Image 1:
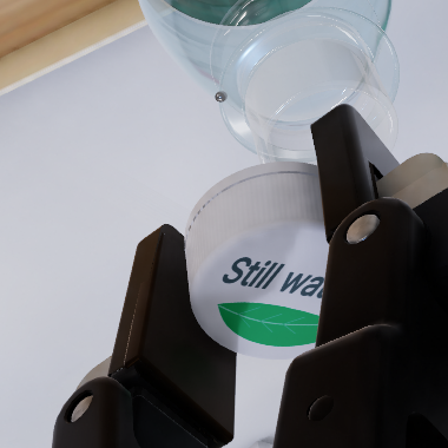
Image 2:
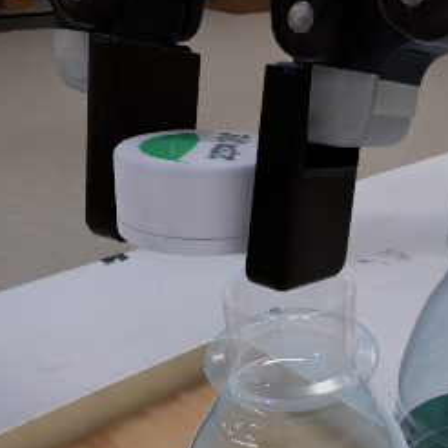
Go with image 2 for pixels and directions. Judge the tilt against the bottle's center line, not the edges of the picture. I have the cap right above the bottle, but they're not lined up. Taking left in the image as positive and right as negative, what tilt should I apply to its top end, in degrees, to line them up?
2°

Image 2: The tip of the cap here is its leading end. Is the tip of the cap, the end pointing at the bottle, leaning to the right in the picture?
No

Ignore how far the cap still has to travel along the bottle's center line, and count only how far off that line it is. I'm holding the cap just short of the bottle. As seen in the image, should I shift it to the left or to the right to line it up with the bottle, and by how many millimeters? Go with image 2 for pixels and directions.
To the right, 13.8 mm

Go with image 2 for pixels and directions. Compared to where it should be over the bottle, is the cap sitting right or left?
left

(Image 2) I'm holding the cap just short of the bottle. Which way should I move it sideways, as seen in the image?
Right.

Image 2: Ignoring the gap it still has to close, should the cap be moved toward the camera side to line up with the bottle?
Yes

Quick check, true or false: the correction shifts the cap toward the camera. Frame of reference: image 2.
True

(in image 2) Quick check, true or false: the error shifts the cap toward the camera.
False

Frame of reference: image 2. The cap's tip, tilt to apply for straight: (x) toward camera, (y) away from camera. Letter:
y
